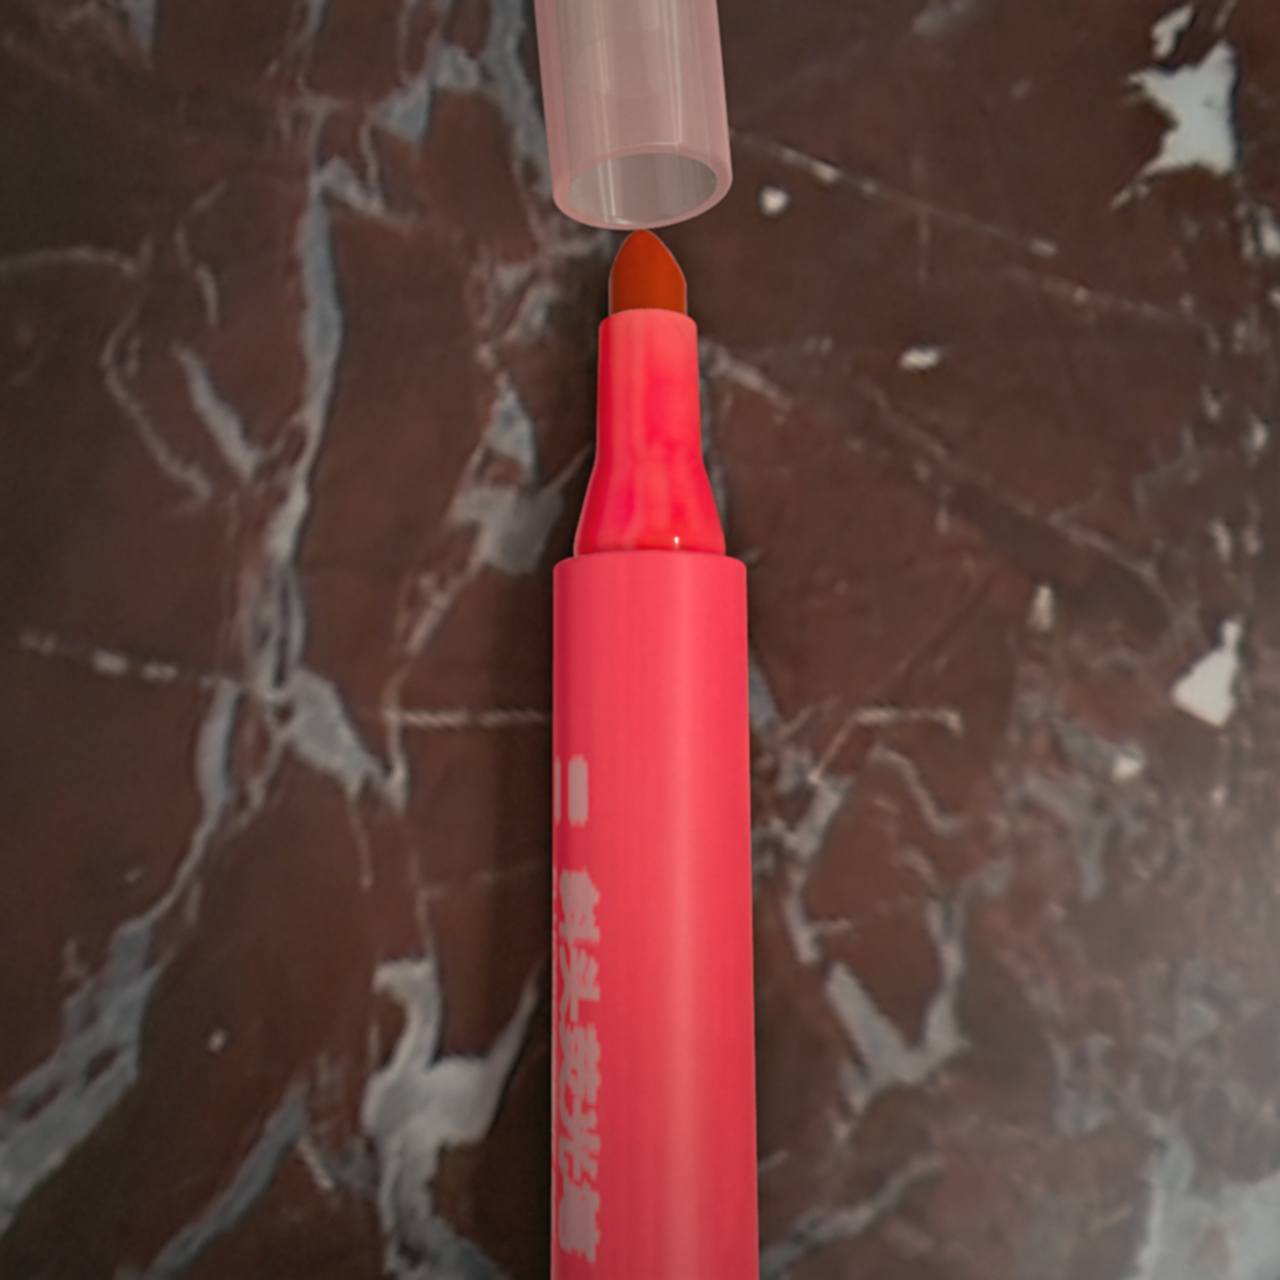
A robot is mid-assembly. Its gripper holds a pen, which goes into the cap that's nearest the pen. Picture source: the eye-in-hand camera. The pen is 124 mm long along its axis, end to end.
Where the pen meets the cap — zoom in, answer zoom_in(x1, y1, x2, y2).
zoom_in(420, 110, 920, 610)
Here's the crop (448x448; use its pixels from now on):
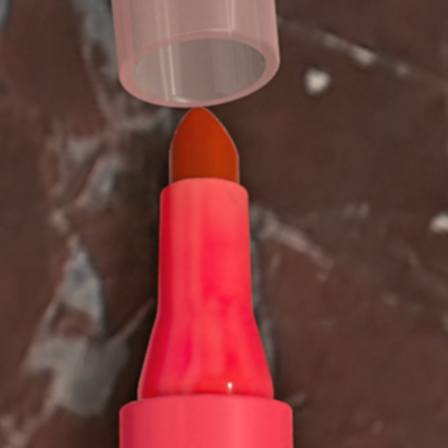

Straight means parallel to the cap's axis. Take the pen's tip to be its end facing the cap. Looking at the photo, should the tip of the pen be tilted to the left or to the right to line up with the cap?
To the left.

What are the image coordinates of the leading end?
(203, 117)

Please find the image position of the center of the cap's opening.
(199, 72)

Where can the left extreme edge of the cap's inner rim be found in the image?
(135, 79)

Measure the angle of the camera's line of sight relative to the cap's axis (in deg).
64.1°

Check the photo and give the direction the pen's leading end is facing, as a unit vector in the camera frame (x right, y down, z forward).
[-0.01, -0.99, 0.11]

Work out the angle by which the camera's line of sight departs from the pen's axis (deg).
65.6°

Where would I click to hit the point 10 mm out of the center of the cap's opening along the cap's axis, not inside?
(209, 180)

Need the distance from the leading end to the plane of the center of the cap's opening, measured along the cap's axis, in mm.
4.1 mm

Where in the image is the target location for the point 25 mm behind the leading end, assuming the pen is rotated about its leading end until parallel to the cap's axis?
(229, 394)

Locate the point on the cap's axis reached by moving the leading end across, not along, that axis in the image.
(203, 116)

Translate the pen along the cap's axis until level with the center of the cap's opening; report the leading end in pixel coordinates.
(199, 72)
